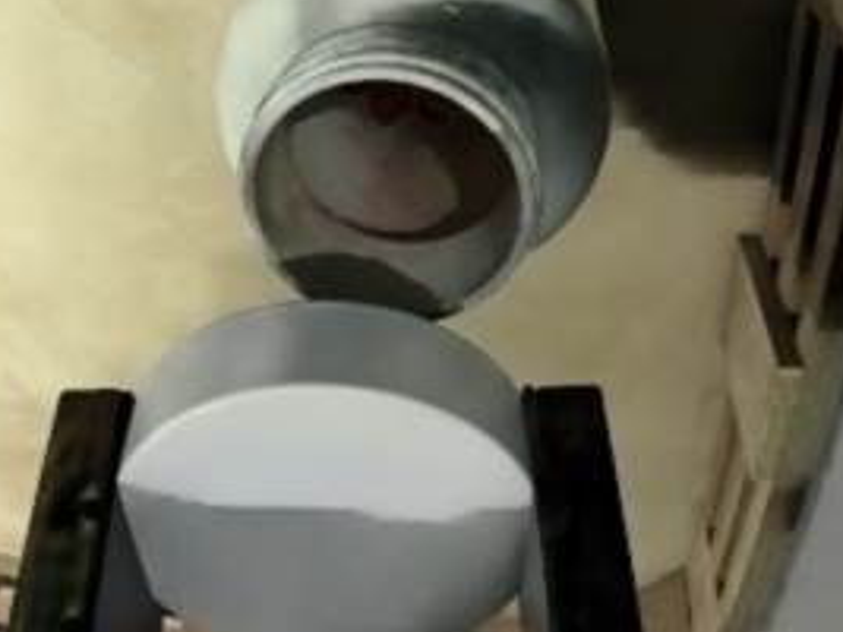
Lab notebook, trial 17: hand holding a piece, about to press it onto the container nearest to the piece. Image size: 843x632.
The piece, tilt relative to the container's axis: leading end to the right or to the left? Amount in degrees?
left, 8 degrees
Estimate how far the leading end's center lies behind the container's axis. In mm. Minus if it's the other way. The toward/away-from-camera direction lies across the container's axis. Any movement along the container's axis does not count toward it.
12
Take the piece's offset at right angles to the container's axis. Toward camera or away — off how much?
12 mm away from the camera.
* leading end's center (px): [330, 460]
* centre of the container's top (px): [382, 205]
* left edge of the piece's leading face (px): [130, 424]
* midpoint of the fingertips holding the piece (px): [333, 442]
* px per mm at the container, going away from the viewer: 7.4
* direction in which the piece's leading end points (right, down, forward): [-0.03, -0.49, 0.87]
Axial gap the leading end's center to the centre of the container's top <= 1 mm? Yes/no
no
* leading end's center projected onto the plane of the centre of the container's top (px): [374, 288]
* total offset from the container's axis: 12 mm
